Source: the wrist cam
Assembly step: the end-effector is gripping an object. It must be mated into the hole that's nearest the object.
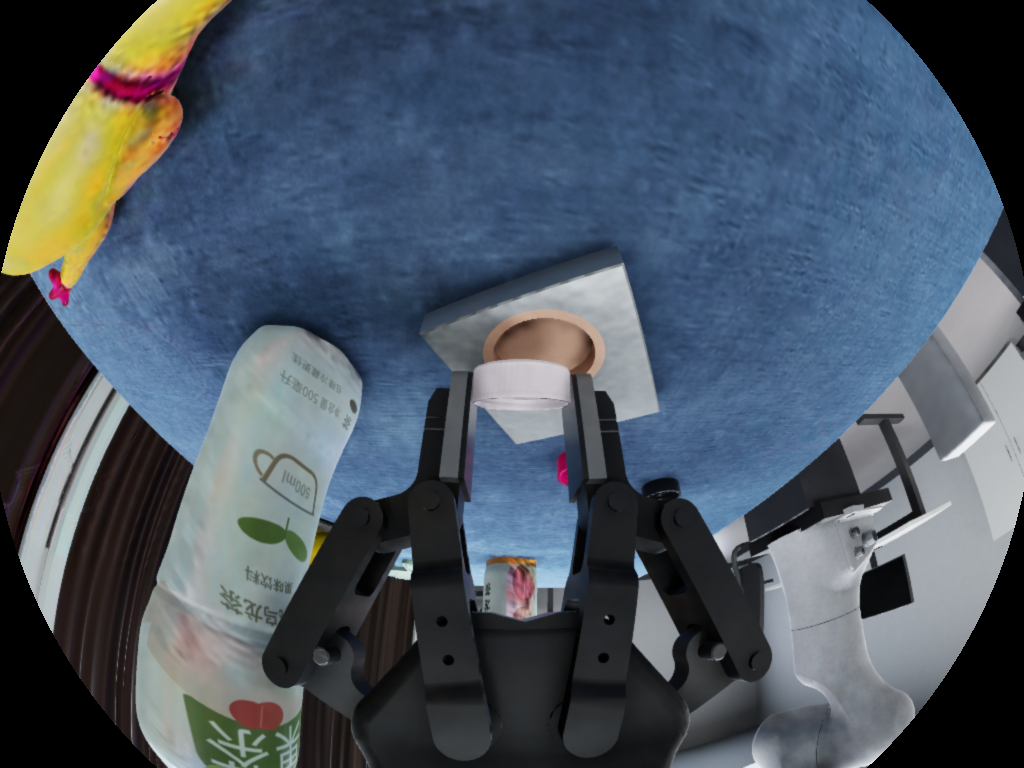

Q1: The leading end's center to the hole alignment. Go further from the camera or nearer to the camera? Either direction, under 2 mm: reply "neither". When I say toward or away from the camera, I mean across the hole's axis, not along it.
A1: further

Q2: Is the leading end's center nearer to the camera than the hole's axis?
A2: yes

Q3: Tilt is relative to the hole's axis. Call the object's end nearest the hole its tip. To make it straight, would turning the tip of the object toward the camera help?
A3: No

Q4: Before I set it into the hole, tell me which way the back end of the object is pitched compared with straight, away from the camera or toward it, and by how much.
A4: Away from the camera by 29°

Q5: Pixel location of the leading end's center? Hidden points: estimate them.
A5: [521, 370]

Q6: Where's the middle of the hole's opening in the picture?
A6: [544, 357]

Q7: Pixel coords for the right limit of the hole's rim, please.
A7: [595, 357]

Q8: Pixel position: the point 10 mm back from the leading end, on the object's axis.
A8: [521, 400]

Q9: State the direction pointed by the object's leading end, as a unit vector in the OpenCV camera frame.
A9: [0.01, -0.98, 0.19]

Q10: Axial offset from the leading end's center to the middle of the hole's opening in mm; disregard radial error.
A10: 9.0 mm

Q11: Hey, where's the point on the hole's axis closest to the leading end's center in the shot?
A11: [545, 376]

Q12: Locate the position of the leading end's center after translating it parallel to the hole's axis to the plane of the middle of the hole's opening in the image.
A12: [521, 350]
